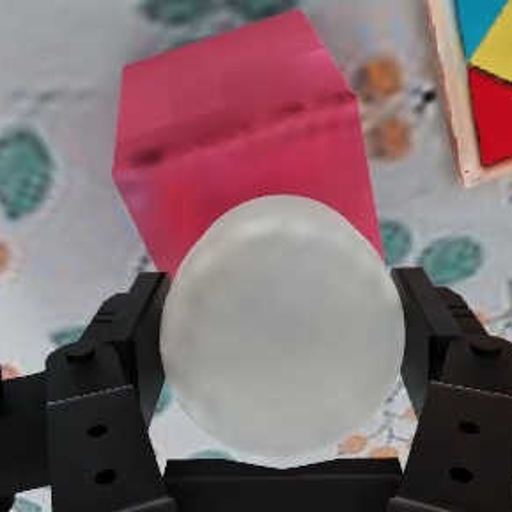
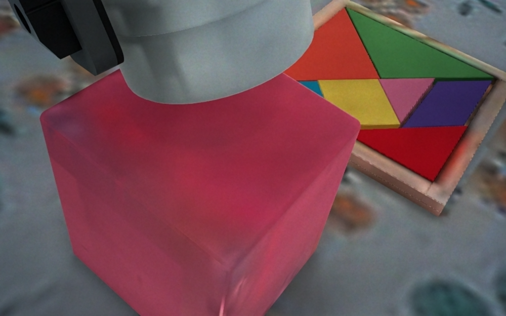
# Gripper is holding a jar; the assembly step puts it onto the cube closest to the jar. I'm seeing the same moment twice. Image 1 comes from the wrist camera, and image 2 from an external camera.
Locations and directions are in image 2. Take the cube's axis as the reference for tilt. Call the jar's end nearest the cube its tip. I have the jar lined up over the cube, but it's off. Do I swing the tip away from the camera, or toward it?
Away from the camera.

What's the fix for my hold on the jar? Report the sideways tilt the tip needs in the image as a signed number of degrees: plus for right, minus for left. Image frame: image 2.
-22°

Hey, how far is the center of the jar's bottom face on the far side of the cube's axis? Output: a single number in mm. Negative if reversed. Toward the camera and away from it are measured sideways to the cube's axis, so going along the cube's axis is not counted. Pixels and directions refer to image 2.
0.0
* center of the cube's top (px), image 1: [264, 232]
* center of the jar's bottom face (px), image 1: [279, 290]
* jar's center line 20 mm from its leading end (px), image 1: [279, 323]
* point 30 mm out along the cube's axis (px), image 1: [282, 307]
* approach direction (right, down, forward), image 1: [-0.14, -0.52, 0.84]
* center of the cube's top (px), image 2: [211, 118]
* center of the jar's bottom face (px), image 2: [219, 53]
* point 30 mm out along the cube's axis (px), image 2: [219, 32]
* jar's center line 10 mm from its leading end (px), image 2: [208, 17]
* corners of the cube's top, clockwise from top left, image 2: [31, 112], [201, 20], [375, 124], [227, 270]
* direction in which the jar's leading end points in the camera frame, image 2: [0.25, 0.79, 0.56]
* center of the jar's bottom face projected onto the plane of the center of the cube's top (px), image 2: [213, 118]
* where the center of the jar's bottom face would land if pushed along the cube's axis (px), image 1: [265, 232]
